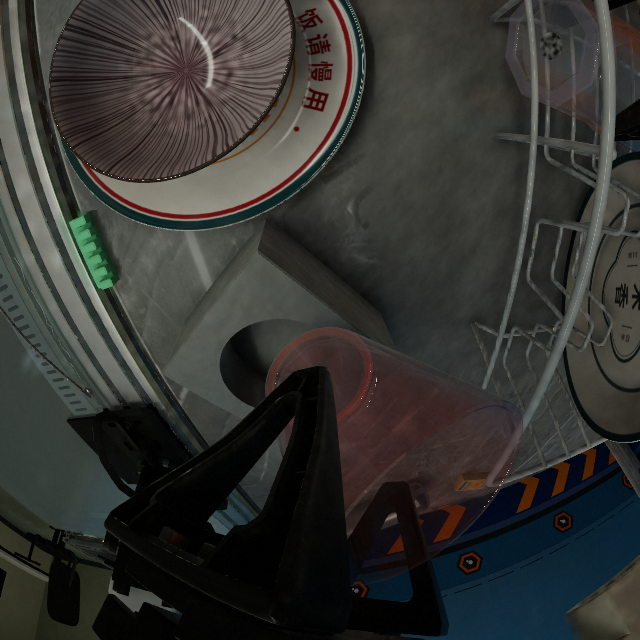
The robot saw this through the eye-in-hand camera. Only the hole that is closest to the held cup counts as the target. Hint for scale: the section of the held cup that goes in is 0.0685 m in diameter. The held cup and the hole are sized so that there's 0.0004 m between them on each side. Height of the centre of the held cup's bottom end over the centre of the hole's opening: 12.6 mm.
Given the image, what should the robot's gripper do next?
Swing the held cup's tail end 18° left and 13° away from the camera, pivoting on its leading end. Shift the held cup 21 mm left and 3 mm away from the camera. Then push it straight in.
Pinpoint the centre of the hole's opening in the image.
(281, 371)
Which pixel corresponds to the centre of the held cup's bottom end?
(321, 381)
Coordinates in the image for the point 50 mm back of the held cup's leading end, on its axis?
(370, 436)
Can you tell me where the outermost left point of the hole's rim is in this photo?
(220, 373)
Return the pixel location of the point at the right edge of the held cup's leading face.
(371, 369)
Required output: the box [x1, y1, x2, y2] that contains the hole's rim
[219, 319, 343, 412]
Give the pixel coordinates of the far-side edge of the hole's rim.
(285, 412)
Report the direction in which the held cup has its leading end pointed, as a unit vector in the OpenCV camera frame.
[-0.39, -0.30, 0.87]
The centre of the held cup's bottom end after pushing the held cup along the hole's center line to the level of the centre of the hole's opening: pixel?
(319, 365)
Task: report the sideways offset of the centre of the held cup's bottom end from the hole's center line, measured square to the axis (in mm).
21 mm
